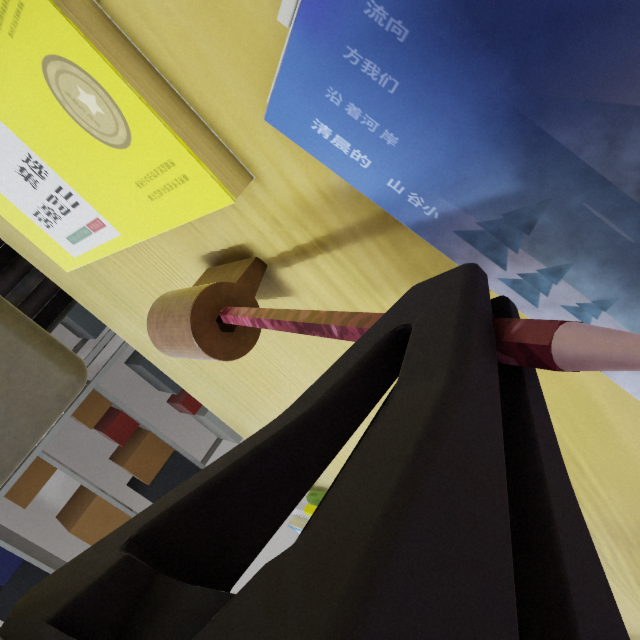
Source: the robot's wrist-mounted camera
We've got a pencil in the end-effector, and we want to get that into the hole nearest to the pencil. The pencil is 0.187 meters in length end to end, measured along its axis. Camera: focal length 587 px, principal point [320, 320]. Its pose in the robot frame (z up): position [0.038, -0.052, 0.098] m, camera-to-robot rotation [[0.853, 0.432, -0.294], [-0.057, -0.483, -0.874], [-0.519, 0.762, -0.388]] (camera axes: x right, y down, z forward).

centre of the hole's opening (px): [227, 321]
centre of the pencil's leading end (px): [228, 314]
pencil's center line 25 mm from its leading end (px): [247, 316]
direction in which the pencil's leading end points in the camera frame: [-0.40, -0.03, 0.92]
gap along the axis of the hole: 3.1 mm
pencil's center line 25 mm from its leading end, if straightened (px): [260, 312]
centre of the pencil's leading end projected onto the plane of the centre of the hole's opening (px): [225, 315]
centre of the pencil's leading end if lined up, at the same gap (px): [231, 321]
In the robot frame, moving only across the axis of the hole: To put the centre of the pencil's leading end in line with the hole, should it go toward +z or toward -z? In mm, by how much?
1.2 mm +z
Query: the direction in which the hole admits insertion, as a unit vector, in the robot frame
[-0.72, -0.70, 0.00]
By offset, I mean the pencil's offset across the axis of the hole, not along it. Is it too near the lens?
Yes
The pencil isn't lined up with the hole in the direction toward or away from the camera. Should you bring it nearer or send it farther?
Farther
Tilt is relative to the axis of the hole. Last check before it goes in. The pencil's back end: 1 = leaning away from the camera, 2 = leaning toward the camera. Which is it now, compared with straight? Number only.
2
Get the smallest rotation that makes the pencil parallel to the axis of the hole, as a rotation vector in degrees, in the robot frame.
[-7, 7, -7]
